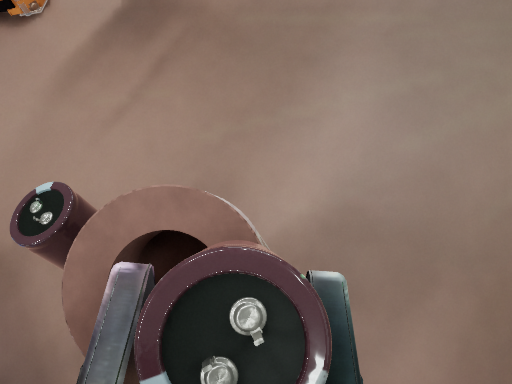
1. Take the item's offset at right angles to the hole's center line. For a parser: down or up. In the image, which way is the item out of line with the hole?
down
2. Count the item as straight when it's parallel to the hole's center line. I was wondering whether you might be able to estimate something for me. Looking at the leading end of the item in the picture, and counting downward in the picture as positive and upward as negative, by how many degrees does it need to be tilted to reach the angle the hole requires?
-2°
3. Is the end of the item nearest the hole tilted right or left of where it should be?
left
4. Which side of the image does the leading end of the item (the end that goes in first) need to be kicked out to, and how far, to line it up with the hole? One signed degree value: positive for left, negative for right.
-2°
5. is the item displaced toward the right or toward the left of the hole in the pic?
toward the right
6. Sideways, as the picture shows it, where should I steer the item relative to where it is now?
Further left
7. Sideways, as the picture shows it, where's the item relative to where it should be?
Too far right
